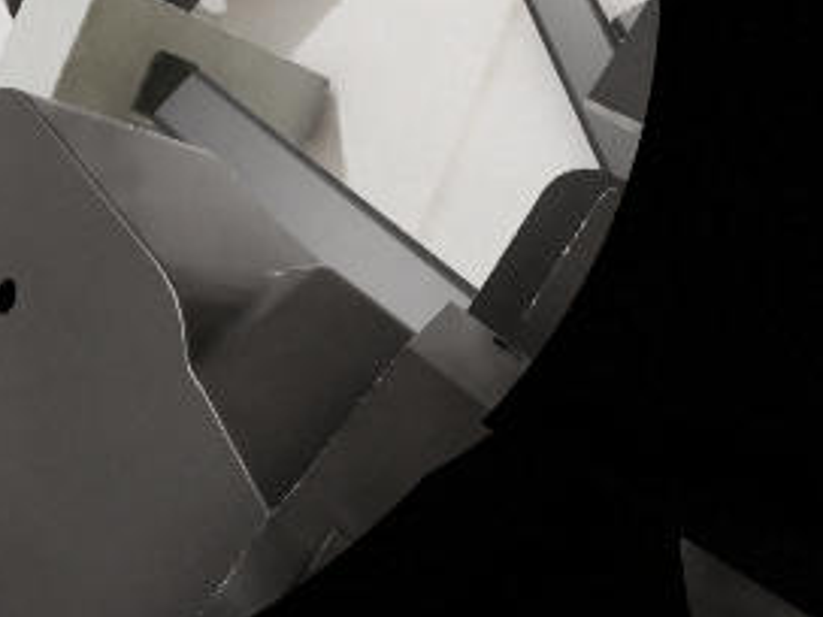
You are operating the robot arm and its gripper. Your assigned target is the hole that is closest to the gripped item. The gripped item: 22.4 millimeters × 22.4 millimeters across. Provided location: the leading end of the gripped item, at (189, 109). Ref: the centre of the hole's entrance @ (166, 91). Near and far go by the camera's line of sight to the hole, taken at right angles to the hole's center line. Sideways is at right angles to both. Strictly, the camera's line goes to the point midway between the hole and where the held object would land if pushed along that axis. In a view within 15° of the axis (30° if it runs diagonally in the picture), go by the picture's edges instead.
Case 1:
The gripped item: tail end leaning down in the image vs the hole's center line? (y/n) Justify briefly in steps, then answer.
Leading end at (189, 109)
50 mm back along its center line: (292, 198)
If it were straight, that would be at (313, 167)
The difference has a component of 36.6 px down in the image
At about 3.68 px/mm, that's 36.6 / 3.68 = 9.9 mm
Its tail end leans asin(9.9 / 50) = 11° that way, so its leading end points up in the image
Answer: yes

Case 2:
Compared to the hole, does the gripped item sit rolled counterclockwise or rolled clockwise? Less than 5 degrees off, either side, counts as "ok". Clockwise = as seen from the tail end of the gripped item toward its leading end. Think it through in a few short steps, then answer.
Across its leading end, its midline runs from (164, 136) to (213, 83)
Matched to the hole, that would run from (171, 139) to (207, 79)
So it's rolled about 19° clockwise
Answer: clockwise

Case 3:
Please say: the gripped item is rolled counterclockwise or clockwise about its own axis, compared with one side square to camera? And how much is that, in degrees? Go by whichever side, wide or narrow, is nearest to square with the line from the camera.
clockwise, 4 degrees

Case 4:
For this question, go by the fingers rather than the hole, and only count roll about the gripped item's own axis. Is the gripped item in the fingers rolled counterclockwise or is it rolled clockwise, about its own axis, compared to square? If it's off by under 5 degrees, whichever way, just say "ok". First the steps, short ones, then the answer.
Across its leading end, its midline runs from (164, 136) to (213, 83)
Square in the fingers, that would run from (171, 139) to (207, 79)
So it's rolled about 18° clockwise
Answer: clockwise

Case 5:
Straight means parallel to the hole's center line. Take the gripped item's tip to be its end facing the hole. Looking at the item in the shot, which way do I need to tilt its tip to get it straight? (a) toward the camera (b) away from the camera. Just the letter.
a
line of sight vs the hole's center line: 47 degrees
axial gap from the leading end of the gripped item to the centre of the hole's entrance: 14.5 mm
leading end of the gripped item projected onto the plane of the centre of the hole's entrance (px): (159, 95)
